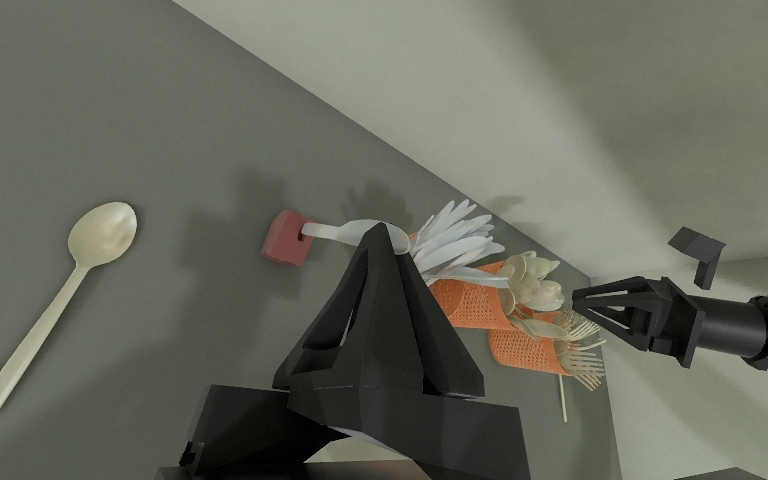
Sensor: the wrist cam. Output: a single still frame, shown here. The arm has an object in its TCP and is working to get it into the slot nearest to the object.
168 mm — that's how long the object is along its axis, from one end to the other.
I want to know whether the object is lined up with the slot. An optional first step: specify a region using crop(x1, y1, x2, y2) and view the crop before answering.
crop(260, 200, 360, 300)
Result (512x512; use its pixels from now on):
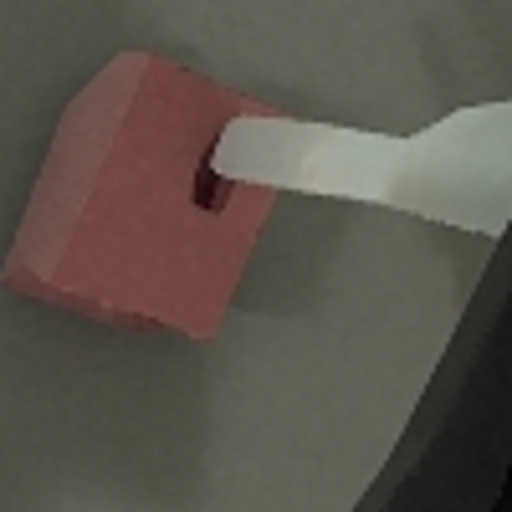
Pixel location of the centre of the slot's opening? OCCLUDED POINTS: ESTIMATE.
[219, 167]
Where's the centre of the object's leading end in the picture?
[224, 145]
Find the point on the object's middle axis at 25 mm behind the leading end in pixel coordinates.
[263, 151]
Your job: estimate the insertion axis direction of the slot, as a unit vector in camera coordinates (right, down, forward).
[-0.51, -0.09, 0.86]
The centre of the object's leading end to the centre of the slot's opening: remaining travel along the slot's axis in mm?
Can't tell exactly from nearly end-on: about 0 to 13 mm. A look from the side would help.
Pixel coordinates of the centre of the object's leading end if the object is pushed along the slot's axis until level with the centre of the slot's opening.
[221, 144]
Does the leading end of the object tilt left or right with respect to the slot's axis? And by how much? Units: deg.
0 degrees
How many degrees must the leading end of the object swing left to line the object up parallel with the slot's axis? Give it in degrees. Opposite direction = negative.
0
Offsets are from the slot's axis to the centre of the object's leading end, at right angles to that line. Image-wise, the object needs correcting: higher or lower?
Lower
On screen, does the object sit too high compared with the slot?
Yes
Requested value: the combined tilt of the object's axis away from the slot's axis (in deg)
1 degree
